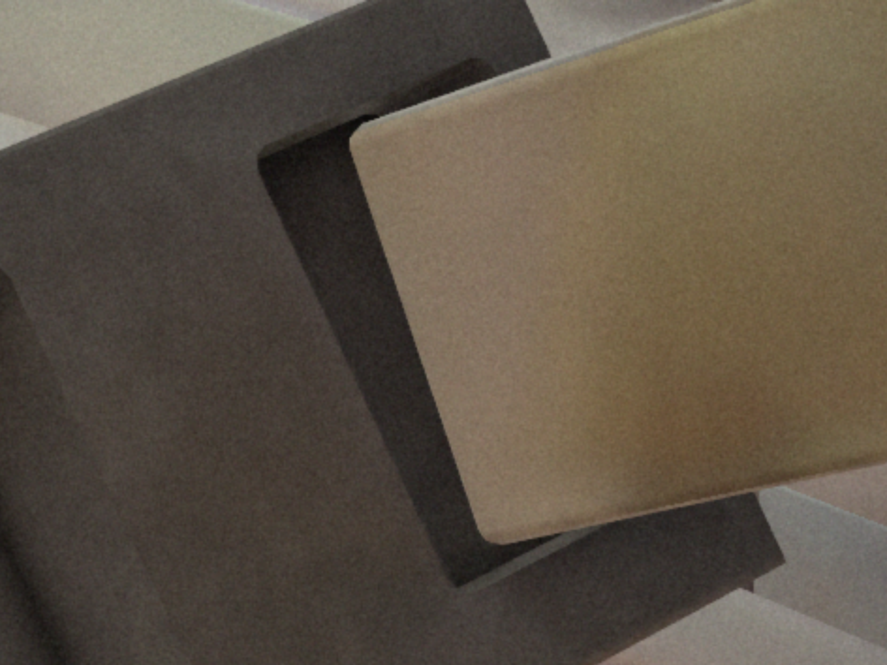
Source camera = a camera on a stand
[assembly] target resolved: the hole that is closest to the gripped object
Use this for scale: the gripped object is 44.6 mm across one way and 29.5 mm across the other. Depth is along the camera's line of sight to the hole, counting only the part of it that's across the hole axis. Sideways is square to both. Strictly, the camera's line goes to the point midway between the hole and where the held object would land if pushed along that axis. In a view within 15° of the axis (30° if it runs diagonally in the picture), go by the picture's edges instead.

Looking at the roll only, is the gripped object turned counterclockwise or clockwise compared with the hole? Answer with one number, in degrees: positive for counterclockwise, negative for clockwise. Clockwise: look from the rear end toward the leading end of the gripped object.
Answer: -3
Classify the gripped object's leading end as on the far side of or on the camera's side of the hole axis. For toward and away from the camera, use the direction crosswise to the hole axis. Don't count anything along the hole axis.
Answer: Far side
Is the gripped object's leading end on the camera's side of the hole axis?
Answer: No
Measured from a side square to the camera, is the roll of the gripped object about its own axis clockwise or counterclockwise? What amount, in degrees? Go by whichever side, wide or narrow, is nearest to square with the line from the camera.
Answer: Counterclockwise, 4 deg
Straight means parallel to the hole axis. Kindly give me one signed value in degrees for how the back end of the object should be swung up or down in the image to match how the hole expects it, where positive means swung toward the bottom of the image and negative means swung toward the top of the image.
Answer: -6°
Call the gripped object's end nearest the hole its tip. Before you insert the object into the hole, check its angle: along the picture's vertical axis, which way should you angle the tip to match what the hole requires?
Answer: Down
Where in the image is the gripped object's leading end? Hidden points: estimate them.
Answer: [511, 303]
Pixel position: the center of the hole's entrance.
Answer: [472, 321]
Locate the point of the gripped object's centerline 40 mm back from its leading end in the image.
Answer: [773, 231]
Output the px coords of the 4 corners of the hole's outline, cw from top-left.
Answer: [249, 152], [486, 51], [687, 483], [458, 601]
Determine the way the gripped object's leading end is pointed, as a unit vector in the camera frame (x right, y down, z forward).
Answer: [-0.57, 0.13, 0.81]
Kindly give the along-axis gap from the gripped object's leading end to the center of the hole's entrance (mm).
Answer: 5.7 mm
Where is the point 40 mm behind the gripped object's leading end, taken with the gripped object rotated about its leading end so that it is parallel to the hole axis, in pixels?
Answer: [762, 186]
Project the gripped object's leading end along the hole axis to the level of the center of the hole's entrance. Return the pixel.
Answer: [478, 318]
